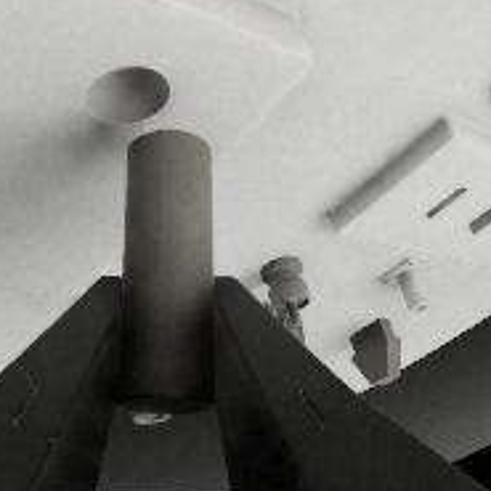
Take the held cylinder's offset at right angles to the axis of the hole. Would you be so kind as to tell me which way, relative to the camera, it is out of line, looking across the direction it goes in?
Away from the camera

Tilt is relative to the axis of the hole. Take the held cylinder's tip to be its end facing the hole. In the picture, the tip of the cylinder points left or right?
right

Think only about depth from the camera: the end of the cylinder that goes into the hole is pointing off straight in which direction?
Toward the camera

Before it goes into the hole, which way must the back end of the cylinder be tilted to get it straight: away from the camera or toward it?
The back end must be tilted 5.7° toward the camera.

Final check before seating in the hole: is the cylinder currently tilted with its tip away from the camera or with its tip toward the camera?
It is tilted with its tip 5.7° toward the camera.

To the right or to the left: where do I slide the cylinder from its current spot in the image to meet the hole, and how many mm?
To the left, 6 mm

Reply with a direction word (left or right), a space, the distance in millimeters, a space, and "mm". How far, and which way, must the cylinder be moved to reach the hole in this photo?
left 6 mm

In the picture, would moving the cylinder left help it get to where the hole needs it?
Yes
